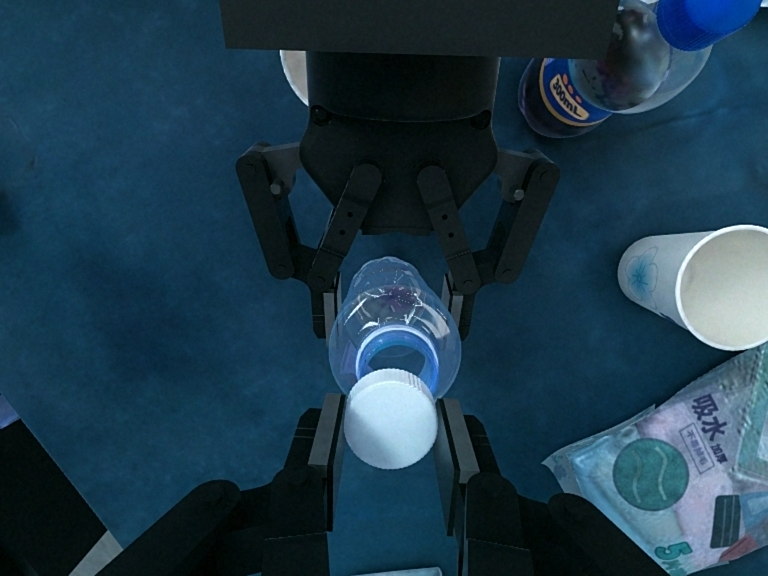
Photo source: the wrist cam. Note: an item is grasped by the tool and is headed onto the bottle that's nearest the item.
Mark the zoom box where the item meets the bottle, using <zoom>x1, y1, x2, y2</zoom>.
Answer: <zoom>290, 270, 540, 520</zoom>
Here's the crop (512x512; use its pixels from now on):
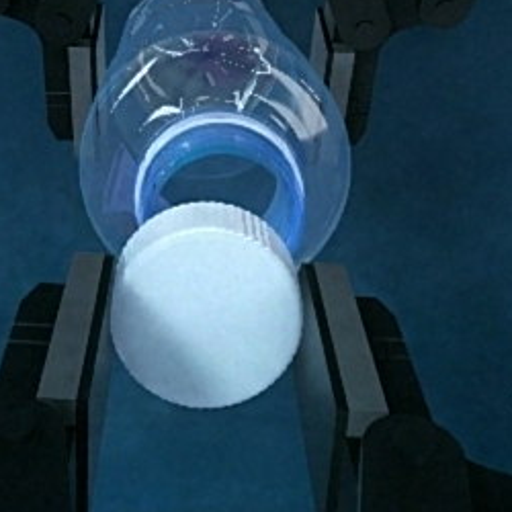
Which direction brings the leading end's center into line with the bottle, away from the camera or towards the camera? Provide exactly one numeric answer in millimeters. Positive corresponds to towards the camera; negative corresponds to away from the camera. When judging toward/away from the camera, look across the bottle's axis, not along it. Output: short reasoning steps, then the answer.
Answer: Leading end at (205, 288), bottle at (222, 221)
Gap along the axis ≈ 2.3 mm
Pushed straight on, it lands at (204, 283)
Its miss has a component of 59.5 px away from the camera
Scale that way ≈ 5.49 px/mm
Offset = 59.5 / 5.49 = 10.8 mm
=> 10.8
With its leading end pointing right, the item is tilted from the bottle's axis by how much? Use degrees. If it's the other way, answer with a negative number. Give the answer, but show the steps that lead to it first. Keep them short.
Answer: Leading end at (205, 288)
10 mm back along its center line: (206, 316)
If it were straight, that would be at (207, 315)
The difference has a component of 0.4 px left
At about 6.22 px/mm, that's 0.4 / 6.22 = 0.1 mm
Its rear end leans asin(0.1 / 10) = 1° that way, so its leading end points right
=> 1
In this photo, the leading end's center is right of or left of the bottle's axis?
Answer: Left
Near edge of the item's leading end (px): (196, 201)
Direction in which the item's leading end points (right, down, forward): [-0.01, -0.17, 0.99]
